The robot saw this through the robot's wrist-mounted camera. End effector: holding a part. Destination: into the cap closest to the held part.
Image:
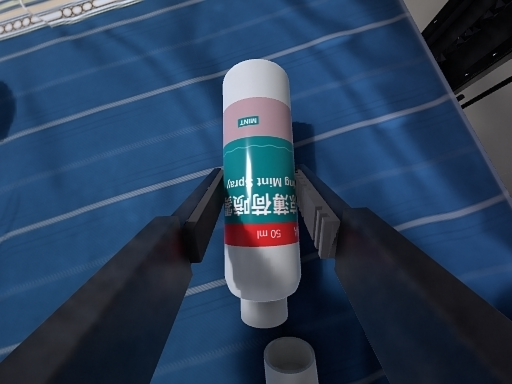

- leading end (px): (264, 314)
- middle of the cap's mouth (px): (288, 352)
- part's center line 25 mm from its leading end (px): (262, 255)
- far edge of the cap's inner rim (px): (286, 338)
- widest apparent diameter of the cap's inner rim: 45 px
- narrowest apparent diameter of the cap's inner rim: 32 px
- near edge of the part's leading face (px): (264, 328)
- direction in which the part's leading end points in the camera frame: [0.03, 0.99, -0.13]
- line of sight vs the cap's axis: 56.9°
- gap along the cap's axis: 2.39 cm
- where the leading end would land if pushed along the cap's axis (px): (270, 375)
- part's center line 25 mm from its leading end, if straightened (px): (258, 255)

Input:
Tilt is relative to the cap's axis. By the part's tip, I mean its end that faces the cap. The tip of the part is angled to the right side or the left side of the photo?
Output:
It is angled to the left side.

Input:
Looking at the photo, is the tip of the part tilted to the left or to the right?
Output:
To the left.

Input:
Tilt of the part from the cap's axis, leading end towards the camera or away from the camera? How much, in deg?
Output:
1.1° away

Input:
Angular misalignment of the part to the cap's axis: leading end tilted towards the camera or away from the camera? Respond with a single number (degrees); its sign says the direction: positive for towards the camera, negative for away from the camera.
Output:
-1.1

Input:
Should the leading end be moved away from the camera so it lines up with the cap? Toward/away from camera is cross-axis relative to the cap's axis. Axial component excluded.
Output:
yes

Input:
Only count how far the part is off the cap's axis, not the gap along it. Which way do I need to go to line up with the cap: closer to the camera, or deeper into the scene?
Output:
Deeper into the scene.
